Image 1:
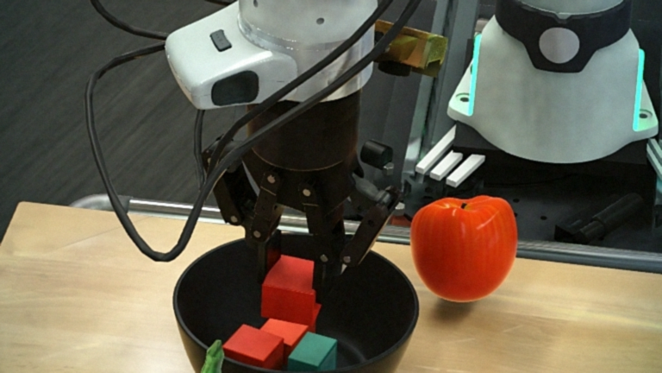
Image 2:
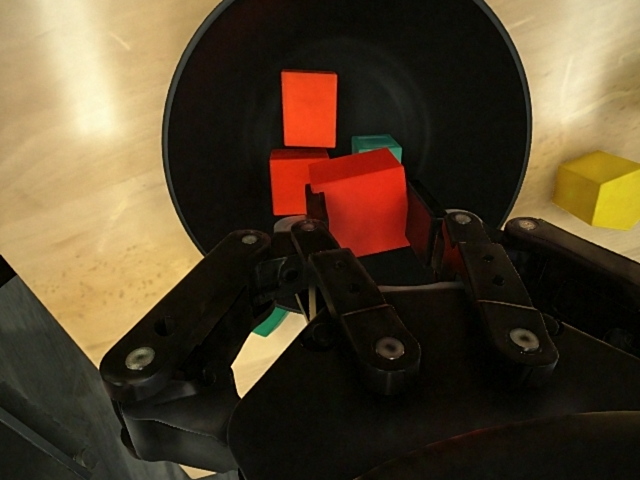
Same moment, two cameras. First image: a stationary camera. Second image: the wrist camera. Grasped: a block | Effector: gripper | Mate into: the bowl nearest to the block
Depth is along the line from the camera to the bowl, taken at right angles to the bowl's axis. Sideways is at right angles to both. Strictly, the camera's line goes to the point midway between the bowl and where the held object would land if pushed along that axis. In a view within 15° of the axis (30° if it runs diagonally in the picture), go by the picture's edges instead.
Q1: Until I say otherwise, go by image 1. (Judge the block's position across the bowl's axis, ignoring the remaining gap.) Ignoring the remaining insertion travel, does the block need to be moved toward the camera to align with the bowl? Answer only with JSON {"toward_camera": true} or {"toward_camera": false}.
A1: {"toward_camera": false}
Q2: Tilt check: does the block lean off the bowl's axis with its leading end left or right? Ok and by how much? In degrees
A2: 0 deg
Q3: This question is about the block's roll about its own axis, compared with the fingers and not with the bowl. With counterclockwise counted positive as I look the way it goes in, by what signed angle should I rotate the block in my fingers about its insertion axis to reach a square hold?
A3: -12°
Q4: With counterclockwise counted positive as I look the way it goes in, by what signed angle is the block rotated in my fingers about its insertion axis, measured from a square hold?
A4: 12°
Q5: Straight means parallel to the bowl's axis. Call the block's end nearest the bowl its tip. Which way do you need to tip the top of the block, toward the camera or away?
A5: away
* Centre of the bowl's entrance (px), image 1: (296, 300)
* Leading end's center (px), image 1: (293, 306)
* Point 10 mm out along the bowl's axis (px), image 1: (296, 288)
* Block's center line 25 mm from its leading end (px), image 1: (294, 277)
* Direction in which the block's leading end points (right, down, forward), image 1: [-0.05, 0.81, 0.58]
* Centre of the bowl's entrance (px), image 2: (349, 173)
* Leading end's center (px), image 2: (354, 191)
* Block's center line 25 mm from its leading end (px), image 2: (363, 214)
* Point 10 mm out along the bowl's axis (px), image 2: (352, 179)
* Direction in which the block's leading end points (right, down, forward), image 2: [-0.07, -0.49, 0.87]
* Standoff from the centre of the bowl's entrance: 1 mm
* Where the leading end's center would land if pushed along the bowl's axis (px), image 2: (353, 190)
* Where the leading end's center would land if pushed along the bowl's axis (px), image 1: (293, 307)
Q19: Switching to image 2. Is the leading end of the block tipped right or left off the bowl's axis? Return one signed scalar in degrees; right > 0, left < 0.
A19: 0
